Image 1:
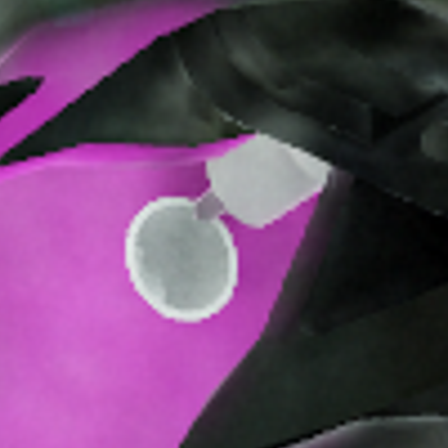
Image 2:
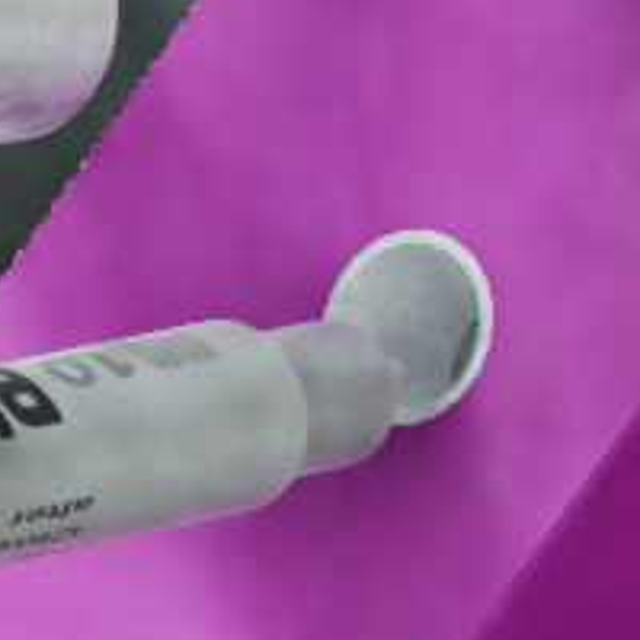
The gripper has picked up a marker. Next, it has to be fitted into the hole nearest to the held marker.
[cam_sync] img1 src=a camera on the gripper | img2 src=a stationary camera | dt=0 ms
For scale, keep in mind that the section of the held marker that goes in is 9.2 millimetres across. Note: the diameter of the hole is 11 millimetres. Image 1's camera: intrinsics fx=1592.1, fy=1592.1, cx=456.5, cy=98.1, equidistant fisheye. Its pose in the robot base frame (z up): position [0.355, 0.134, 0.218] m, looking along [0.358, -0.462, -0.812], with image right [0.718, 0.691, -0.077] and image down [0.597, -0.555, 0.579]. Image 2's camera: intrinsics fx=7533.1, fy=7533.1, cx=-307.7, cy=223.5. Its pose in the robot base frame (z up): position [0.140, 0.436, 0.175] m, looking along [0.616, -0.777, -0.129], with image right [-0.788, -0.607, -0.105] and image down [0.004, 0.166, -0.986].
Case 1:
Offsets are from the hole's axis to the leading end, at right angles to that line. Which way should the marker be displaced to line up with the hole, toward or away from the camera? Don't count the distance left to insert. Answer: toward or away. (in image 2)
away
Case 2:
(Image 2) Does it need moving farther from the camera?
Yes.
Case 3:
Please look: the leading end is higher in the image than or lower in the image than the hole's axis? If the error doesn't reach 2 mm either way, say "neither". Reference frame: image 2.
lower
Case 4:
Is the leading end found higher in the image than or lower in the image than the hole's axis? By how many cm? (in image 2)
lower, 0.3 cm
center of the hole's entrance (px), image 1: x=182, y=258
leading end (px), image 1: x=197, y=215
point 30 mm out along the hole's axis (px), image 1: x=350, y=178
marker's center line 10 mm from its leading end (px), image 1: x=263, y=169
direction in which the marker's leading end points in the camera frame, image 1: [-0.73, 0.48, 0.48]
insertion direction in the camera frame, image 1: [-0.62, 0.31, 0.73]
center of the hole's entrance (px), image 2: x=406, y=327
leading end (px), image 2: x=400, y=379
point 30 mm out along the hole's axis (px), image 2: x=146, y=233
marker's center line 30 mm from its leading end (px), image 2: x=108, y=440
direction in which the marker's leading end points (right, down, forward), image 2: [0.66, -0.11, 0.74]
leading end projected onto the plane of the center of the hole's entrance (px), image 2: x=419, y=385
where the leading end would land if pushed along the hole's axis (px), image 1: x=187, y=220
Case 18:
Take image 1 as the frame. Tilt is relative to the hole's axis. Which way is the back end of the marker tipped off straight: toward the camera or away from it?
The back end is tipped away from the camera.
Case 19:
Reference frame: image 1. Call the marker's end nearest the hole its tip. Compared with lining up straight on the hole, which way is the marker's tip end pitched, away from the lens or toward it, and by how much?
Toward the lens, 17°
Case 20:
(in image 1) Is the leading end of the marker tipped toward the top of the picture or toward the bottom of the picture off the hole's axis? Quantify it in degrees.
down, 6 degrees
